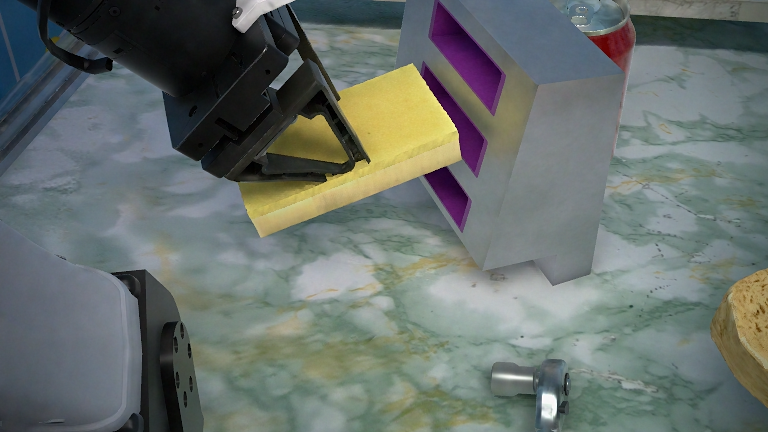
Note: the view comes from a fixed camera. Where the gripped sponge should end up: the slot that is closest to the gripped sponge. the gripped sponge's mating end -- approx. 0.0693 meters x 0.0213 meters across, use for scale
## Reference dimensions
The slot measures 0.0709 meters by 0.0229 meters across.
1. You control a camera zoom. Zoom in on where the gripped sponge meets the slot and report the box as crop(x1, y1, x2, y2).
crop(160, 0, 580, 420)
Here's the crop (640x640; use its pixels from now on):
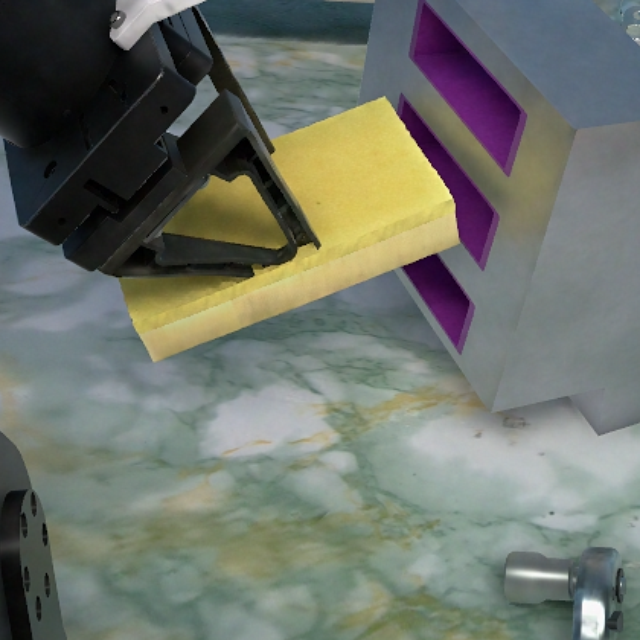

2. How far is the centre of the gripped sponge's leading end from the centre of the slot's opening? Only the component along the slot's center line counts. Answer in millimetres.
5.5 mm

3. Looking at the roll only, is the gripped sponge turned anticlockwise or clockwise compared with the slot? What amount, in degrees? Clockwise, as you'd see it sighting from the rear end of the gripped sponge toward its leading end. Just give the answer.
anticlockwise, 4 degrees

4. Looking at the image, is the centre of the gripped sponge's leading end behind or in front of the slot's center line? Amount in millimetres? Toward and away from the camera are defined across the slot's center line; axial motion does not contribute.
behind, 1.9 mm

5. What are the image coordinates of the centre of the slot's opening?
(441, 178)

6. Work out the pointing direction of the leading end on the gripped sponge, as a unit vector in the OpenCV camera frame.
[0.93, -0.36, 0.08]

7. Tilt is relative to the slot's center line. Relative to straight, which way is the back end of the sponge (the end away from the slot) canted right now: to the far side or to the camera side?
Far side

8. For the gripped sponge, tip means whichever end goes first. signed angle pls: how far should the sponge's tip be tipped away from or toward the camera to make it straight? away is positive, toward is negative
+16°

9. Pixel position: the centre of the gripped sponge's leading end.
(423, 166)

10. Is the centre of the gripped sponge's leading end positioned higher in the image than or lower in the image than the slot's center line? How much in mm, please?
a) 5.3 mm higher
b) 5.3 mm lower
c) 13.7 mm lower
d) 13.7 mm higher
a

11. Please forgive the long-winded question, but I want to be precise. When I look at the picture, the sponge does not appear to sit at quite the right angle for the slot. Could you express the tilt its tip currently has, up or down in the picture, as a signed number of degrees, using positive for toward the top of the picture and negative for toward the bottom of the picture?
+13°

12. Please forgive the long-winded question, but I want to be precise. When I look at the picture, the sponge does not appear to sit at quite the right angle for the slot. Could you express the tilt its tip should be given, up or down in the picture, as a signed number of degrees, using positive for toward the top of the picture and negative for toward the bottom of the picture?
-13°

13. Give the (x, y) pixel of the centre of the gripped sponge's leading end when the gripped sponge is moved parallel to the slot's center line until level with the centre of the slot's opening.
(436, 164)

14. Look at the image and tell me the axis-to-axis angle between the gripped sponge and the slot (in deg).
20 degrees
